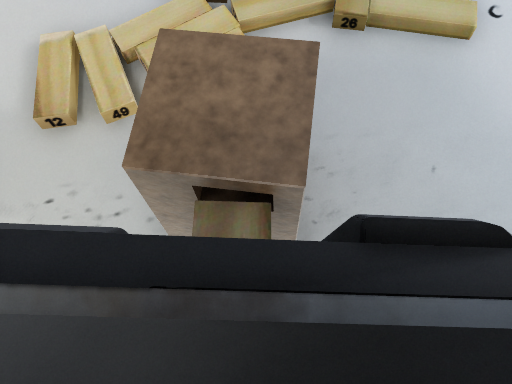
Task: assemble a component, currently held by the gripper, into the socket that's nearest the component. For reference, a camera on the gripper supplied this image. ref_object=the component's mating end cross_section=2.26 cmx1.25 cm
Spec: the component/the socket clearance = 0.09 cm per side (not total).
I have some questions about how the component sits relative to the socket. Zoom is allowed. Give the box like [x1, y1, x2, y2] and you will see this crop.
[140, 130, 300, 290]
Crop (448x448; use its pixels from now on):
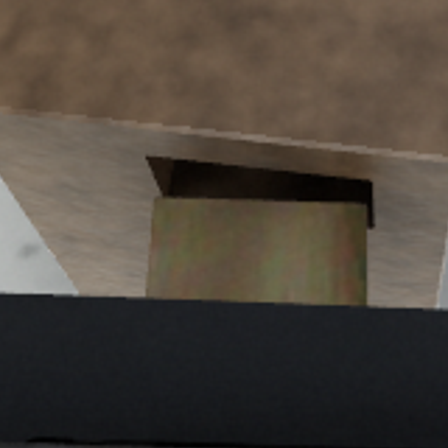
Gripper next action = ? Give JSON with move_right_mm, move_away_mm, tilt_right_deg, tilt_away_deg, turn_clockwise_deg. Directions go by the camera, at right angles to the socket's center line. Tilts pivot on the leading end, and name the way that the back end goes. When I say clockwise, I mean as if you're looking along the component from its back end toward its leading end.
{"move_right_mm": -0.2, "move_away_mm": 0.1, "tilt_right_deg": -7, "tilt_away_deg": 5, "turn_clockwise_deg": -4}
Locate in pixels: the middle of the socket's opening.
(264, 193)
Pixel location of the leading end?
(261, 223)
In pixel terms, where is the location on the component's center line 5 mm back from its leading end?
(259, 266)
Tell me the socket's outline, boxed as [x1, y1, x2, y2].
[145, 155, 374, 229]
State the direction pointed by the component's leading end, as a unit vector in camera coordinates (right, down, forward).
[0.01, -0.89, 0.45]
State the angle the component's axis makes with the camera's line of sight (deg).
65.4°
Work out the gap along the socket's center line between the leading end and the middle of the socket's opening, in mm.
3.5 mm
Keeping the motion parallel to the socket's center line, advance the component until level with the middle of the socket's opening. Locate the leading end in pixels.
(266, 193)
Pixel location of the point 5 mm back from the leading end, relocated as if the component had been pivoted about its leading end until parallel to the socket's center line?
(254, 266)
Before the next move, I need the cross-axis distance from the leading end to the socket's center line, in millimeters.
0.3 mm
